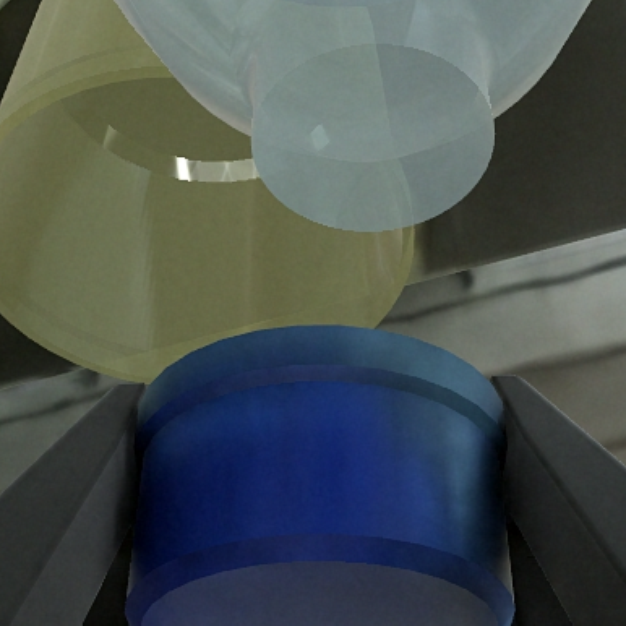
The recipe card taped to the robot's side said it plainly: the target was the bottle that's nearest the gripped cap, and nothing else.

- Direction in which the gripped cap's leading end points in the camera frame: [-0.01, -0.77, 0.64]
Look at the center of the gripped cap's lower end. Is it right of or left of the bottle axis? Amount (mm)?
Left, 6.4 mm
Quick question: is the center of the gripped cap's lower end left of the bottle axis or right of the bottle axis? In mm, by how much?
Left, 6.4 mm
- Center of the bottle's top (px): (373, 145)
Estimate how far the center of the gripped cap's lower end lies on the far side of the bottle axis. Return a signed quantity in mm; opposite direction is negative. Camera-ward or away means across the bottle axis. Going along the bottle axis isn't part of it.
+12.3
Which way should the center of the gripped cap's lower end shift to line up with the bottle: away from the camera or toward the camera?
Toward
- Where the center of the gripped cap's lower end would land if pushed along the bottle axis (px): (318, 229)
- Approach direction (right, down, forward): [-0.03, -0.70, 0.71]
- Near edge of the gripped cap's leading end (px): (312, 324)
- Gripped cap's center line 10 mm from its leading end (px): (320, 527)
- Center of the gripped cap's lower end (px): (321, 431)
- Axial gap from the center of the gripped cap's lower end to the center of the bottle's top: 27.9 mm
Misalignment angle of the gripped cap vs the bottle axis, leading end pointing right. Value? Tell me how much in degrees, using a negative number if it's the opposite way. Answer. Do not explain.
+1
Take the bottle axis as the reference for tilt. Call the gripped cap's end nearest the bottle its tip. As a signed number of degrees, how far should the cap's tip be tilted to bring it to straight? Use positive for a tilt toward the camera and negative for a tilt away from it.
-5°
